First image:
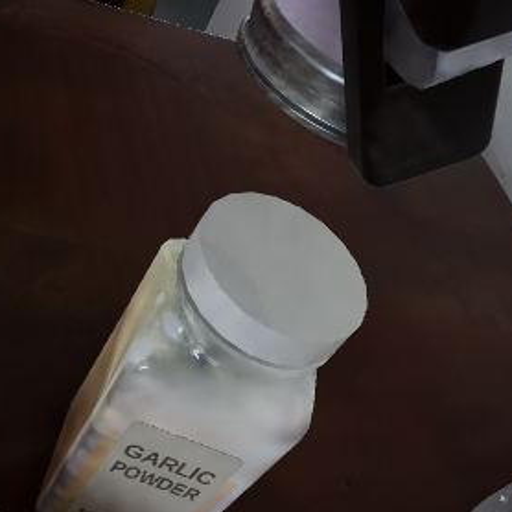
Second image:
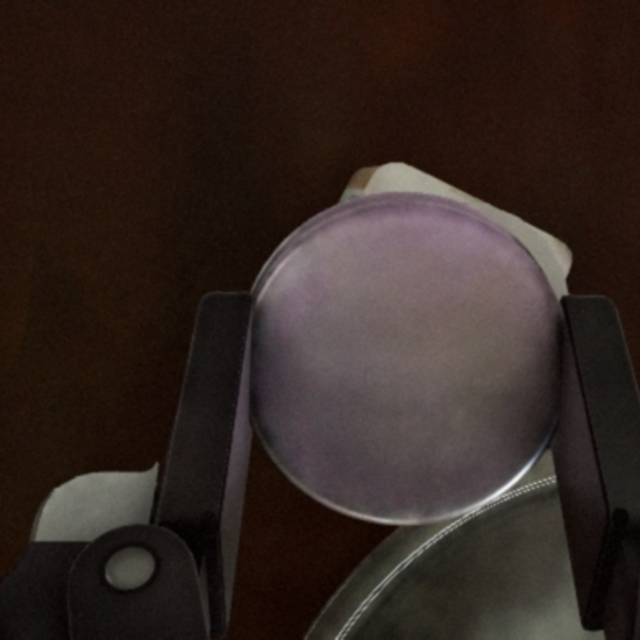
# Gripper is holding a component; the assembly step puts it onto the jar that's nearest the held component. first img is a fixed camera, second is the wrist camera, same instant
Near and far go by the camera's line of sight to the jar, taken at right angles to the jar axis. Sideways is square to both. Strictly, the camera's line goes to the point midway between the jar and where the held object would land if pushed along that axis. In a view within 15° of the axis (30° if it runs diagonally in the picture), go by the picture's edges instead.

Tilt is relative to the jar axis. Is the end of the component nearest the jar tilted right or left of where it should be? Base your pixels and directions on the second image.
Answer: right

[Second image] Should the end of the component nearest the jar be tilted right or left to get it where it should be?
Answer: left

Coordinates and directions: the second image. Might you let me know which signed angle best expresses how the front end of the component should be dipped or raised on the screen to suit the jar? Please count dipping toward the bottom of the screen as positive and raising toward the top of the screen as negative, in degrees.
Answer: +5°

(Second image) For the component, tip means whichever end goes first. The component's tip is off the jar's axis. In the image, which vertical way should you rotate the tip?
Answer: Down

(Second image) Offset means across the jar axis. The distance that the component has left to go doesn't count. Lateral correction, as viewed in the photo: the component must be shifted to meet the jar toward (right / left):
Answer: Right

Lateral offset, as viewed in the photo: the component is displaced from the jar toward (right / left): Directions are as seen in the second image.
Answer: Left

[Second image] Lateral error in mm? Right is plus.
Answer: -14.0 mm

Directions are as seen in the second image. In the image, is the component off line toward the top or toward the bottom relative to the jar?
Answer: Toward the bottom

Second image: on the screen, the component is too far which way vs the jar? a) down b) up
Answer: a

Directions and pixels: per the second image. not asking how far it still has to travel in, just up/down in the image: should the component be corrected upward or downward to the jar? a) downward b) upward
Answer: b
